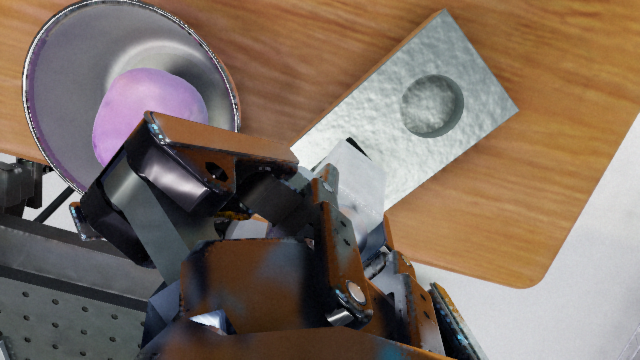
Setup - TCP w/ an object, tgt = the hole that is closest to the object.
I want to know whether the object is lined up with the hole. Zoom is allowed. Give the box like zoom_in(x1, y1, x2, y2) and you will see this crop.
zoom_in(250, 90, 410, 250)
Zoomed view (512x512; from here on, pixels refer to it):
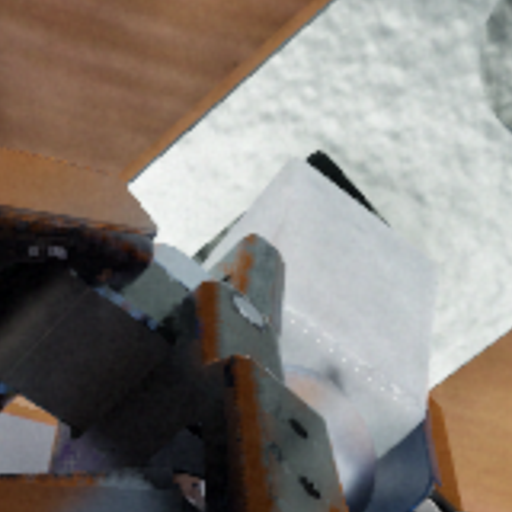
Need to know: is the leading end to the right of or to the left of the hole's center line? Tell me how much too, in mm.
0 mm
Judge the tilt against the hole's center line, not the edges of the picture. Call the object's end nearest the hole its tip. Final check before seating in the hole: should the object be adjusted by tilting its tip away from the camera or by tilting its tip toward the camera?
It should be adjusted by tilting its tip 2° away from the camera.
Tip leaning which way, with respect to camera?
Toward the camera.
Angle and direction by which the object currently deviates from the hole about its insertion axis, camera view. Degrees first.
11° counterclockwise
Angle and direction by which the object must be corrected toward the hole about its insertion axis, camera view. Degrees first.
11° clockwise
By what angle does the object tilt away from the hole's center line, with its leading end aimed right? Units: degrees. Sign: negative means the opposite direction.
5
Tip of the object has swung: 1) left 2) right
2
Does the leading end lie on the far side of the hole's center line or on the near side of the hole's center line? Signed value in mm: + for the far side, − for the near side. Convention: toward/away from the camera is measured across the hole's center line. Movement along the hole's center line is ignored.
-1
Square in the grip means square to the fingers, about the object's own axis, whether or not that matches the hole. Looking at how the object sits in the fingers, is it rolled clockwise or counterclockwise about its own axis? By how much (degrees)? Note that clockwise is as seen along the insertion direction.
counterclockwise, 6 deg
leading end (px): (309, 278)
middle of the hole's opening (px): (309, 276)
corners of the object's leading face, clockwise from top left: (294, 151), (443, 267), (323, 395), (181, 289)
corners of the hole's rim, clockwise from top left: (177, 267), (320, 146), (442, 285), (299, 397)
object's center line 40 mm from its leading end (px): (294, 371)
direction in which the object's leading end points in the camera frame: [0.13, -0.37, 0.92]
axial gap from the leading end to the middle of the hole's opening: 3 mm
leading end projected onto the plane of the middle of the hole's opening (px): (309, 272)
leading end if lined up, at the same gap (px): (310, 282)
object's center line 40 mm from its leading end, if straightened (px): (314, 361)
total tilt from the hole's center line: 5 deg
